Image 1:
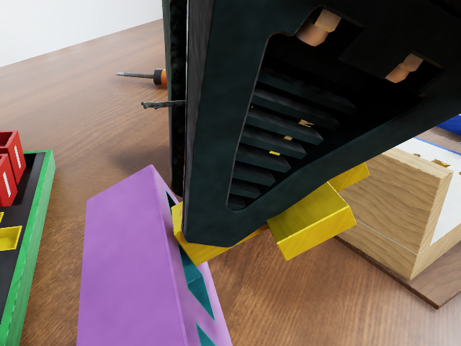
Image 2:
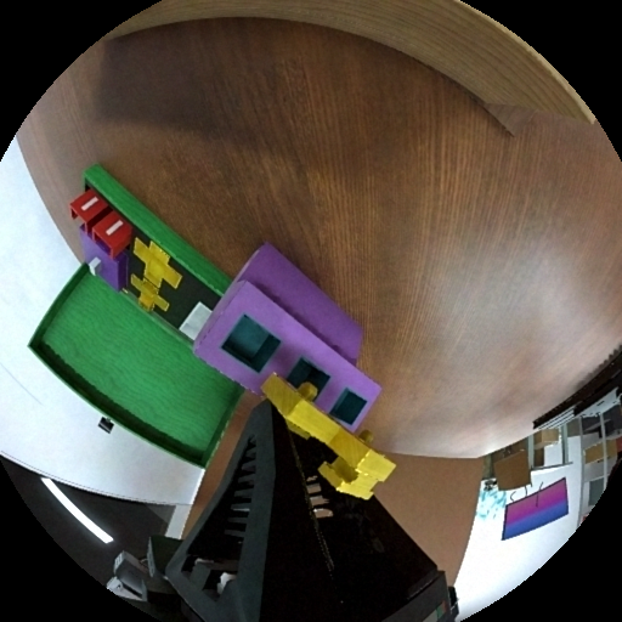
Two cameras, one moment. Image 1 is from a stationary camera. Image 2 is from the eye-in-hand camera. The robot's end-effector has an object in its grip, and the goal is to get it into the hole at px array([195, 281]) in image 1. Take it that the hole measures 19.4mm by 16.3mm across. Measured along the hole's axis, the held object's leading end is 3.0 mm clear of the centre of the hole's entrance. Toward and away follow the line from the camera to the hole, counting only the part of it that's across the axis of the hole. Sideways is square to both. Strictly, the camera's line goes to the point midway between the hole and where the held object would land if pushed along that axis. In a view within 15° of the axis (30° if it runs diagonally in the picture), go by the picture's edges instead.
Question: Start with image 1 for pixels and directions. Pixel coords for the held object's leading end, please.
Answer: [182, 236]
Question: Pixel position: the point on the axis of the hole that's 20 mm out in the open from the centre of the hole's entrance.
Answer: [254, 248]
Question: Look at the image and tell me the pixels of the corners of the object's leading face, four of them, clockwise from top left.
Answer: [170, 207], [190, 237], [195, 267], [173, 235]
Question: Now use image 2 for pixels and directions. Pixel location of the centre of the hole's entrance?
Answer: [307, 381]
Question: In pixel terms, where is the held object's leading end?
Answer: [283, 397]
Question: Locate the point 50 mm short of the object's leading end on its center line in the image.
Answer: [355, 465]
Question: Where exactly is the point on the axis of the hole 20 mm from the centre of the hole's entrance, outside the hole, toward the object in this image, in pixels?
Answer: [329, 398]
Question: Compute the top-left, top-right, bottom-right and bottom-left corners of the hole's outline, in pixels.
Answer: [302, 356], [330, 376], [311, 404], [281, 386]
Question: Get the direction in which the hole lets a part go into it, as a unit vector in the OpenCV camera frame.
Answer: [-0.45, -0.07, 0.89]
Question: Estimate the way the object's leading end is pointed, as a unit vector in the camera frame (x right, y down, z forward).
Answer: [-0.47, -0.08, 0.88]
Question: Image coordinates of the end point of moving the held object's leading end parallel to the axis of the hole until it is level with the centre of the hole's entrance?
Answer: [281, 394]
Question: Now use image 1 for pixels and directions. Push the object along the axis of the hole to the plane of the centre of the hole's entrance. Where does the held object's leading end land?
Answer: [173, 241]
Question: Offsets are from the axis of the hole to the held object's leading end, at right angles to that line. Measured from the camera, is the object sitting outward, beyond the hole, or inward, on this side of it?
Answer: Inward
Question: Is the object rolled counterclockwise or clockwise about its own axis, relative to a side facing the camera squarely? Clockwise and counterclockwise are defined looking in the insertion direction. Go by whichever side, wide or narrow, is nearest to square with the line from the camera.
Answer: counterclockwise
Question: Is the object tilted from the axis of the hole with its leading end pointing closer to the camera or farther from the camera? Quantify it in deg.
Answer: farther, 1 degree
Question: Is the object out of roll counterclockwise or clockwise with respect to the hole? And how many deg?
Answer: clockwise, 7 degrees
